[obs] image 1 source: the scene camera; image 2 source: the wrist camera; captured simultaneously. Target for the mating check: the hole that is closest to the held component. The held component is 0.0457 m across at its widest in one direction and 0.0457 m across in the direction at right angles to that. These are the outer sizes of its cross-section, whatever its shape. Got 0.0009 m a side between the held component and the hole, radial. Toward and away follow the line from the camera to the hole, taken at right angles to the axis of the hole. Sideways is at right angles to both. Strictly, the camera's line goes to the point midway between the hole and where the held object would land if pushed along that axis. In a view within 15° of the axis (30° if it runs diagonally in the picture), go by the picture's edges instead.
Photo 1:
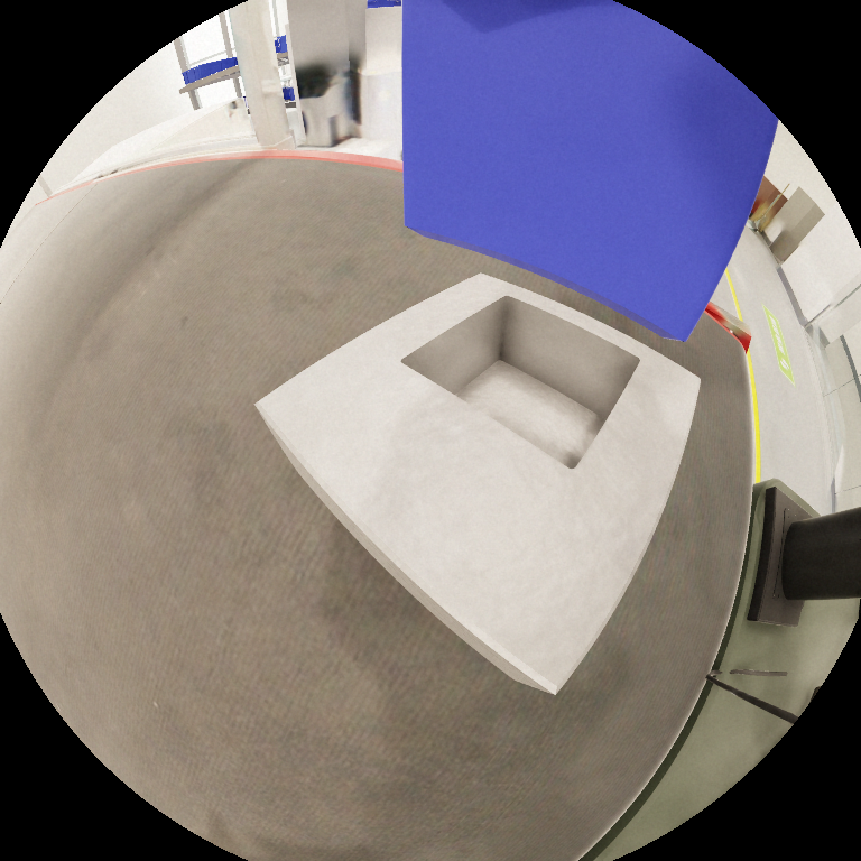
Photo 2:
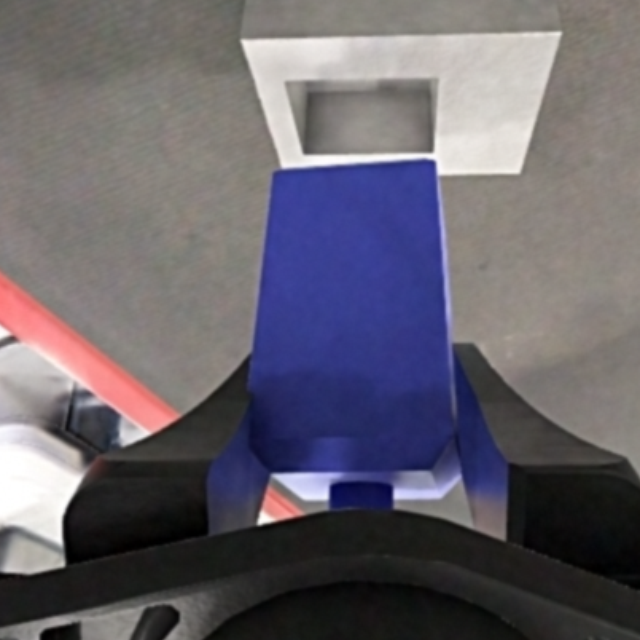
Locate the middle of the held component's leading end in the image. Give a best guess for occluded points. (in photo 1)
(574, 243)
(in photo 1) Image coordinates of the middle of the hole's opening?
(533, 356)
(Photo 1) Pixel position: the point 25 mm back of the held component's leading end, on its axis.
(601, 121)
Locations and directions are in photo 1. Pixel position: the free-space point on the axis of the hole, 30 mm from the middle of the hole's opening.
(552, 242)
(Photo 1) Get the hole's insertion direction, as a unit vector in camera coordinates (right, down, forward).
[0.05, 0.63, 0.78]
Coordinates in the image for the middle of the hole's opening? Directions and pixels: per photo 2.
(364, 119)
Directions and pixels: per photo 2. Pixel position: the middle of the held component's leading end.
(365, 200)
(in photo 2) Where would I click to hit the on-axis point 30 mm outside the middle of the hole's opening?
(363, 203)
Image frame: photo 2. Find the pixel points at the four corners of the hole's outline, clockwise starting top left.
(283, 80), (439, 77), (433, 153), (303, 155)
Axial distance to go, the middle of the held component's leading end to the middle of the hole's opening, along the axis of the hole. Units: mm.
31.4 mm
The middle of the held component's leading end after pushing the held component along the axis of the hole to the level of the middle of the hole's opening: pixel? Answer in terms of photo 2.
(365, 112)
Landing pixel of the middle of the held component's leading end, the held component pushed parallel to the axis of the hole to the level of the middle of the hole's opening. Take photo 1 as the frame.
(548, 366)
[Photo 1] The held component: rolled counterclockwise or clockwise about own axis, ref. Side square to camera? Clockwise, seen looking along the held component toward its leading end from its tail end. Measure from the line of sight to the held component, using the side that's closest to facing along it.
clockwise
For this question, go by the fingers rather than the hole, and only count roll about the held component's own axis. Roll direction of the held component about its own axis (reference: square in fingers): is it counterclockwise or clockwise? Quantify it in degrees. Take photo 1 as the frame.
counterclockwise, 7°
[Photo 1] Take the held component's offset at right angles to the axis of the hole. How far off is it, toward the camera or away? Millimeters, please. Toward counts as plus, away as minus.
+2.3 mm
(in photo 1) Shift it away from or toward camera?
Away
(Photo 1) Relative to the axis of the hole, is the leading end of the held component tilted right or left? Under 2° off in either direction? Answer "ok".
left
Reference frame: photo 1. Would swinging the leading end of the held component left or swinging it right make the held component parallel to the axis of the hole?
right
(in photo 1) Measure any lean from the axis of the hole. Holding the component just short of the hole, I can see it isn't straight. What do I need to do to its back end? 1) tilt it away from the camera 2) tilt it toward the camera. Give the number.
1
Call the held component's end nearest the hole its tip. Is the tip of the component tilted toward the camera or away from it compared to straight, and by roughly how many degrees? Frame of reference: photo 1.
Away from the camera, 2°
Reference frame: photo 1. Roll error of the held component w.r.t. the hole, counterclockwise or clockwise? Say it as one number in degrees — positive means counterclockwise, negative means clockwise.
6
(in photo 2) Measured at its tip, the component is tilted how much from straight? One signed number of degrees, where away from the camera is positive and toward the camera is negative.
+5°
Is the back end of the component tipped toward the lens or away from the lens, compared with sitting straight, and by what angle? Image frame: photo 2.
Toward the lens, 5°
